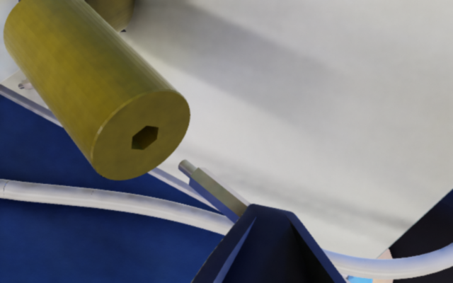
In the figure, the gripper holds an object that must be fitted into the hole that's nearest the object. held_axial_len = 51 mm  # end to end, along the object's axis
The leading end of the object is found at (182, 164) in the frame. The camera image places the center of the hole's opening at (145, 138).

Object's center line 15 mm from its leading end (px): (227, 201)
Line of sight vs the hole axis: 54 degrees
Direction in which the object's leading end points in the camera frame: [-0.72, -0.52, 0.46]
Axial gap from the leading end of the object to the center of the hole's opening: 14.3 mm

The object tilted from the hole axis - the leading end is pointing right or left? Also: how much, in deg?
Left, 7 degrees

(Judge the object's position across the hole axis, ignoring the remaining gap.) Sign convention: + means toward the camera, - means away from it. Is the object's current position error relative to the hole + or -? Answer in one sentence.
The error is +.
